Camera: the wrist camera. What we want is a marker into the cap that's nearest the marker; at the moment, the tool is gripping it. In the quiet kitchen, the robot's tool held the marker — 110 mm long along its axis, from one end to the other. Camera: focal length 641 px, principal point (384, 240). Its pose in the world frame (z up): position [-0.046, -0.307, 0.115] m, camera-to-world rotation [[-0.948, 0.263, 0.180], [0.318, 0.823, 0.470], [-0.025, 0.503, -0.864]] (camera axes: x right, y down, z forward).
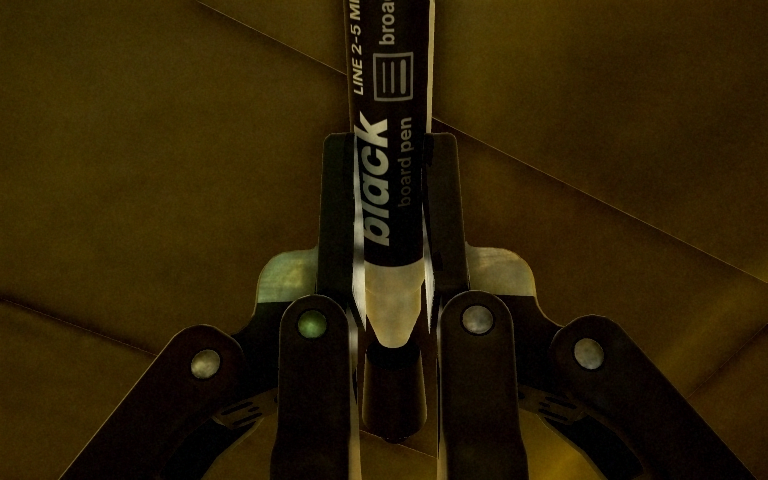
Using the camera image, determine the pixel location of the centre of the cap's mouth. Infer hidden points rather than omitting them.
(393, 353)

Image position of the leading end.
(393, 338)

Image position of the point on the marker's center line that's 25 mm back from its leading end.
(392, 259)

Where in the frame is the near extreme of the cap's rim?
(393, 370)

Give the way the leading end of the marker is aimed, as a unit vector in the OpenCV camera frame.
[0.02, 0.86, 0.52]

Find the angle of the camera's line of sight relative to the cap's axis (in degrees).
50 degrees

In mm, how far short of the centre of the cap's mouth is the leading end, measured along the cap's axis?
7.1 mm

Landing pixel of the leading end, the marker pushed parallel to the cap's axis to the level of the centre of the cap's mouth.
(393, 358)

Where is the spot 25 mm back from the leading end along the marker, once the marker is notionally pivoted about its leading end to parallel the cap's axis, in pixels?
(391, 258)

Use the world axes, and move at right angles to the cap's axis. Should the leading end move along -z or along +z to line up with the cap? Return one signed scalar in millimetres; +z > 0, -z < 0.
-2.4

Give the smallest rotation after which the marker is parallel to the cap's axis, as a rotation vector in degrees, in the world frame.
[1, 0, 1]

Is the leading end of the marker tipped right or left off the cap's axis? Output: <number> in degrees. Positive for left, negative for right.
0

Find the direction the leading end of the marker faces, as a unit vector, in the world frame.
[0.30, 0.95, -0.02]

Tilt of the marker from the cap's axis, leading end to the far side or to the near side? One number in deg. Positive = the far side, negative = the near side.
1

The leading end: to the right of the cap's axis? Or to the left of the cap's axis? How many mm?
right, 0.1 mm

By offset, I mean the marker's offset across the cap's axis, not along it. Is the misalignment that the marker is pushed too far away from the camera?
No

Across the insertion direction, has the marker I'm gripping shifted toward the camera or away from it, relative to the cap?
It has shifted toward the camera.
